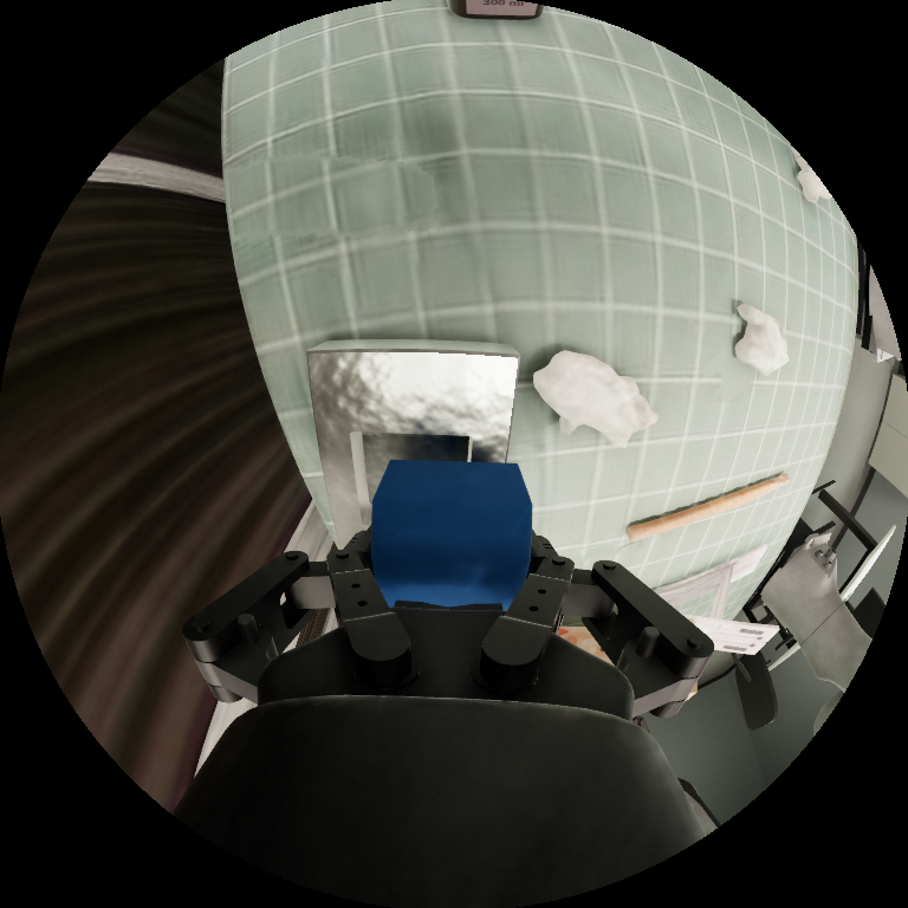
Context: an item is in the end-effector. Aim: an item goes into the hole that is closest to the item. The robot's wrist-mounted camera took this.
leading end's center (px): (452, 514)
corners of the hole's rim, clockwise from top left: (349, 431), (472, 436), (464, 530), (362, 524)
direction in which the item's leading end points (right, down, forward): [0.02, -0.42, 0.91]
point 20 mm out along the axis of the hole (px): (406, 507)
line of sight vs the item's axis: 36 degrees
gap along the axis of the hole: 19.4 mm
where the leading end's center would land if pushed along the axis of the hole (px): (452, 493)
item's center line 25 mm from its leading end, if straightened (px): (452, 548)

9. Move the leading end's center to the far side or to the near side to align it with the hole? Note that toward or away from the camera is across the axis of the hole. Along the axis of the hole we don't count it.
near side

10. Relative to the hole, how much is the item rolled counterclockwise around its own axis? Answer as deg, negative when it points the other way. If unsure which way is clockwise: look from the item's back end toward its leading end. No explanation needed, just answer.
1

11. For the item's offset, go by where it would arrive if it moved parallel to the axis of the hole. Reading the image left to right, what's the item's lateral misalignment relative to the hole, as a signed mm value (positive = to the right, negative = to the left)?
+24.3 mm

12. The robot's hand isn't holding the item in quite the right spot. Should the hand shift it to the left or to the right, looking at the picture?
It should shift it to the left.

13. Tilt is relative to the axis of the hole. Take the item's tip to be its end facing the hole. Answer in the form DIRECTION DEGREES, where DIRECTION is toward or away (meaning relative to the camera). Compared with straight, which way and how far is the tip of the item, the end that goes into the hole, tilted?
away 4

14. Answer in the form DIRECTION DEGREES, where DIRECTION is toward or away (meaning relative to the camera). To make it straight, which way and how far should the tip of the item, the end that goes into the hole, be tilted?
toward 4

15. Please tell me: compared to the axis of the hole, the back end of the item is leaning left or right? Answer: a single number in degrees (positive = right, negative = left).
-2

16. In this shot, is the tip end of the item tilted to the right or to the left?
It's tilted to the right.
